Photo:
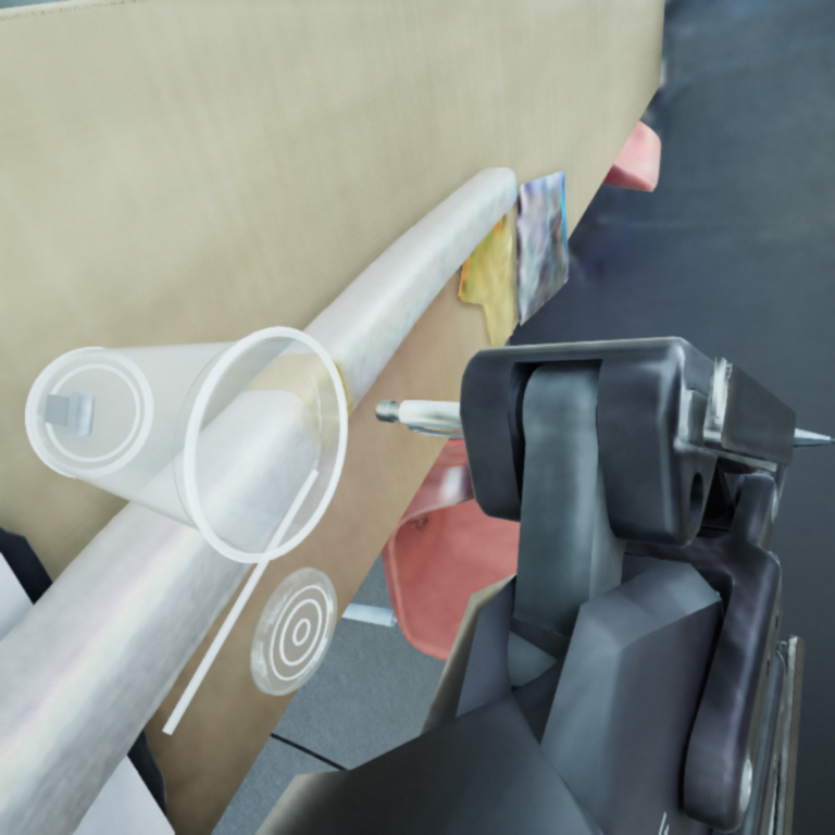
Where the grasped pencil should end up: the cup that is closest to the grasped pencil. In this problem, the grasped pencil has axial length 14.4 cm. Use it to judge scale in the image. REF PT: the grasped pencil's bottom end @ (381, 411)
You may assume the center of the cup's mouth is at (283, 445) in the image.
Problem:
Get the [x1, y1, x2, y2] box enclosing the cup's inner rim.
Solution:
[198, 337, 344, 553]
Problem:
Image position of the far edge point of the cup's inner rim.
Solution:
(342, 451)
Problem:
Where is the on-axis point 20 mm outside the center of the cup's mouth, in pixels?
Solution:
(324, 453)
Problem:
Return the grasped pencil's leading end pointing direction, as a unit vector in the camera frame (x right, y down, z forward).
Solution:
[-0.82, -0.05, 0.57]
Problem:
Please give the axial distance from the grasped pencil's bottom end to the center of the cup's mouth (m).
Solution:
0.037
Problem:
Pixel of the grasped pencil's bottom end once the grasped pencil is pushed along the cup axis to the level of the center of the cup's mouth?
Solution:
(303, 401)
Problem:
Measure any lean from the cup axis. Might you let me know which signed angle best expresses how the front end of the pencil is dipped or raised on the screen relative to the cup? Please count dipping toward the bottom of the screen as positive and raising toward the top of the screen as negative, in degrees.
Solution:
+3°
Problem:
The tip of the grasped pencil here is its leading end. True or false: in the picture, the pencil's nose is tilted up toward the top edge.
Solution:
False
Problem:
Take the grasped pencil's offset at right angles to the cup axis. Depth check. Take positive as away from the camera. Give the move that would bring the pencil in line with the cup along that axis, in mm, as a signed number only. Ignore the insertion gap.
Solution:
-8
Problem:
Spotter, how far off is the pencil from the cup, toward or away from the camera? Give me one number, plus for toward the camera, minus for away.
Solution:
-8 mm
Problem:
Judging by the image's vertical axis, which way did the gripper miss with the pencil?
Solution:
Up
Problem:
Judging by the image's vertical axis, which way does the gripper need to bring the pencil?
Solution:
Down
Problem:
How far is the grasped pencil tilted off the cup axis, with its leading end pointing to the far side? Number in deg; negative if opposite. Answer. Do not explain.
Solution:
9
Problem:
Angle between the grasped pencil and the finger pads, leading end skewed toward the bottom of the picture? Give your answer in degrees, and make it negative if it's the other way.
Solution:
-4
